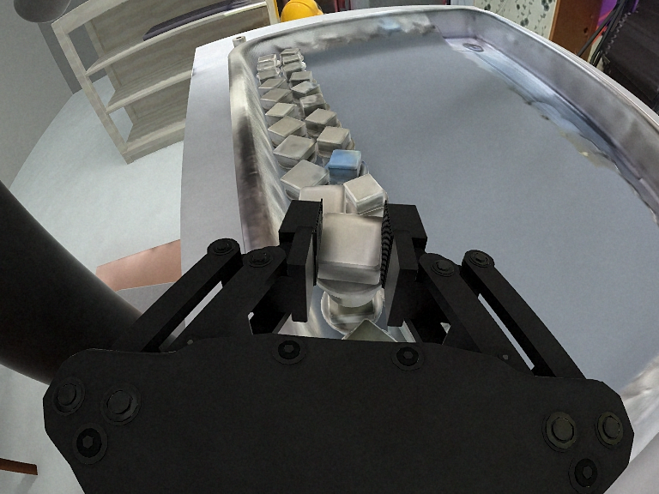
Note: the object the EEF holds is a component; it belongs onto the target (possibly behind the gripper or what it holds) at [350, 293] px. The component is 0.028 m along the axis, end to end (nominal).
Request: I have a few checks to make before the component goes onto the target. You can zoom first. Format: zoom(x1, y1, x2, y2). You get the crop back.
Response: zoom(280, 200, 420, 340)
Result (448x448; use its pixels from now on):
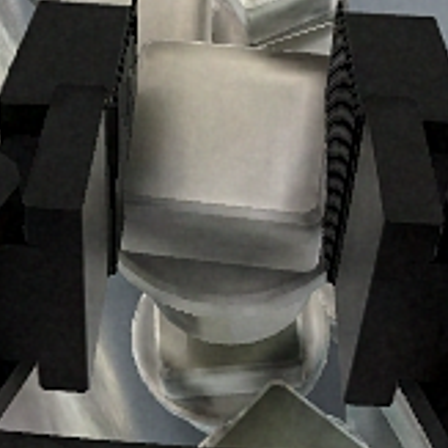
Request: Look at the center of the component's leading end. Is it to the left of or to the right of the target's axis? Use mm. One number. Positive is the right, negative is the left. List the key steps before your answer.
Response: Bottom at [231, 270], target at [227, 301]
Gap along the axis ≈ 12.4 mm
Pushed straight on, it lands at [235, 316]
Its miss has a component of 7.0 px to the right
Scale that way ≈ 7.97 px/mm
Offset = 7.0 / 7.97 = 0.9 mm
Answer: 0.9
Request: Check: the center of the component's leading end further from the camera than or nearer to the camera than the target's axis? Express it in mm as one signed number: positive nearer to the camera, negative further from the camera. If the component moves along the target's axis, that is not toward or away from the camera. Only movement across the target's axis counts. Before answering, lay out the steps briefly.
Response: Bottom at [231, 270], target at [227, 301]
Gap along the axis ≈ 12.4 mm
Pushed straight on, it lands at [235, 316]
Its miss has a component of 16.0 px nearer to the camera
Scale that way ≈ 7.15 px/mm
Offset = 16.0 / 7.15 = 2.2 mm
Answer: 2.2
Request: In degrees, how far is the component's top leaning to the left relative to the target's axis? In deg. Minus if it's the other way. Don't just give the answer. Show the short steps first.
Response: Bottom at [231, 270]
20 mm back along its center line: [228, 172]
If it were straight, that would be at [223, 173]
The difference has a component of 5.7 px to the right
At about 10.29 px/mm, that's 5.7 / 10.29 = 0.6 mm
Its top leans asin(0.6 / 20) = 2° that way, so its bottom points to the left
Answer: -2
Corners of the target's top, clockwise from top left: [152, 244], [291, 231], [307, 361], [157, 373]
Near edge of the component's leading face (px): [239, 348]
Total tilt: 2°
